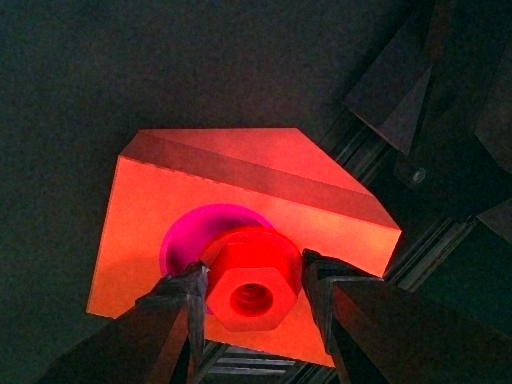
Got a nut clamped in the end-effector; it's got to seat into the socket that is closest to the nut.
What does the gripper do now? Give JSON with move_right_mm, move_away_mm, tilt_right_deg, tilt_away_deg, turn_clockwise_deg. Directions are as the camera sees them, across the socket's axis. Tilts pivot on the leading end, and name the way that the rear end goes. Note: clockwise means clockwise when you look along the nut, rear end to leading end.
{"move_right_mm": -8.9, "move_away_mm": 2.8, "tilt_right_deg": -1, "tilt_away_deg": -9, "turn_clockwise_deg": 0}
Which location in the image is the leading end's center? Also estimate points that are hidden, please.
(249, 271)
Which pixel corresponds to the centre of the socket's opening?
(222, 262)
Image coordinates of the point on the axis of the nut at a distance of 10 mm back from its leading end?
(251, 292)
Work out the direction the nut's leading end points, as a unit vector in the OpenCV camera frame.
[-0.05, -0.48, 0.88]
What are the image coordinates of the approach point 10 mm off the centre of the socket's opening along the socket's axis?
(221, 277)
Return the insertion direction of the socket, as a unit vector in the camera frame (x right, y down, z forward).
[-0.04, -0.34, 0.94]
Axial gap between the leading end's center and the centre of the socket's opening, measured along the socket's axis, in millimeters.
11.4 mm
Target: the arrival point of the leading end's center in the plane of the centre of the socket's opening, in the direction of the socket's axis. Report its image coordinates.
(248, 254)
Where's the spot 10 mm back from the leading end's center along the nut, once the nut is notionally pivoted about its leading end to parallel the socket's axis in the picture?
(250, 288)
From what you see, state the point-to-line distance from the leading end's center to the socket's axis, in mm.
9.3 mm
